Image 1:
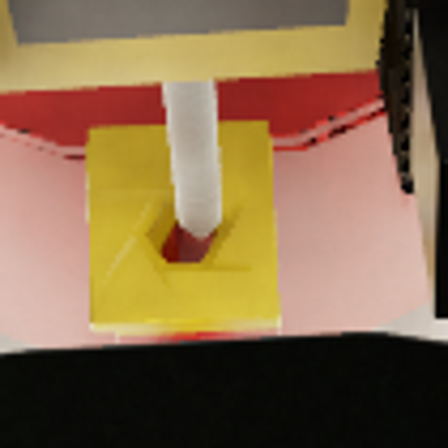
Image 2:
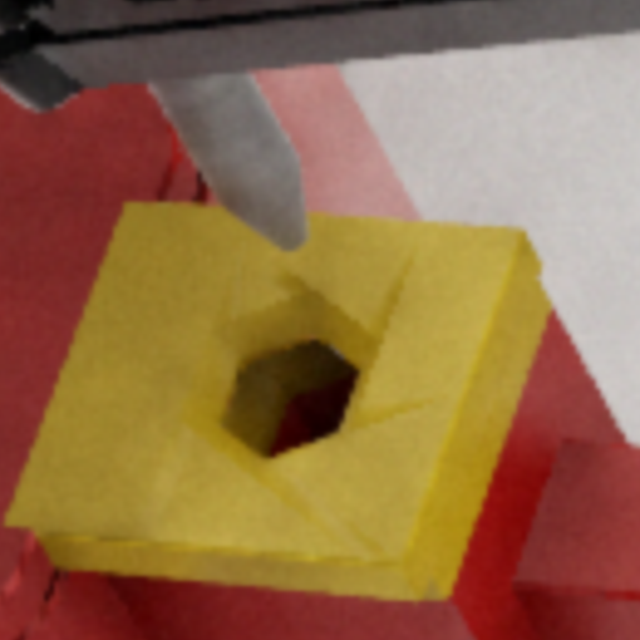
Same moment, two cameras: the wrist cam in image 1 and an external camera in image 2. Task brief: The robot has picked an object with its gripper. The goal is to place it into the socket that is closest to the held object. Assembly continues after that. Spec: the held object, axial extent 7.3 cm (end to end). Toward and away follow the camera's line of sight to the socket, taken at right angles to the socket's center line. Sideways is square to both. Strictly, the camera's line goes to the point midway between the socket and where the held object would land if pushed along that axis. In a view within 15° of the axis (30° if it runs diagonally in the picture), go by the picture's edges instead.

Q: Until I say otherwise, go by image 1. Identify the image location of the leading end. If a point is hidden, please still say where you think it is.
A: x=201, y=231
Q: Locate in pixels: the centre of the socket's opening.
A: x=181, y=229
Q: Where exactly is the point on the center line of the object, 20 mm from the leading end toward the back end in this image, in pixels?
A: x=194, y=153
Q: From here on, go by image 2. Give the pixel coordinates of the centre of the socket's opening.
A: x=279, y=380
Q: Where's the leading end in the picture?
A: x=294, y=240
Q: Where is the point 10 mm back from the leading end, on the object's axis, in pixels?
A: x=217, y=109
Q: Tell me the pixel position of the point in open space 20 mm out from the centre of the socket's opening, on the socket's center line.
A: x=125, y=120
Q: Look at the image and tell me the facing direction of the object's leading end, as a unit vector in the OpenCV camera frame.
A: [0.40, 0.48, 0.78]
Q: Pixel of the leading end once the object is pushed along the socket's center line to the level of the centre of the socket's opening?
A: x=357, y=349
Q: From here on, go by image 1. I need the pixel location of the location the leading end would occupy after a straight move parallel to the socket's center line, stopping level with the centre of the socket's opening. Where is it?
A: x=202, y=260
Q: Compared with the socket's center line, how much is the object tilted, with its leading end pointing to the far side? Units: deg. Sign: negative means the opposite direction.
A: 0
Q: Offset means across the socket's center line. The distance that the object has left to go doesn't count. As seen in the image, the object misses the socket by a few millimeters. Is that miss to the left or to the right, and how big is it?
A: To the right, 2 mm
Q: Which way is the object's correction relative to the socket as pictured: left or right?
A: Left
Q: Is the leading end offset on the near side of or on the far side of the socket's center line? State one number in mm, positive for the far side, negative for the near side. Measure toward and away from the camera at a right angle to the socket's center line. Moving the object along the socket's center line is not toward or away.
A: -3
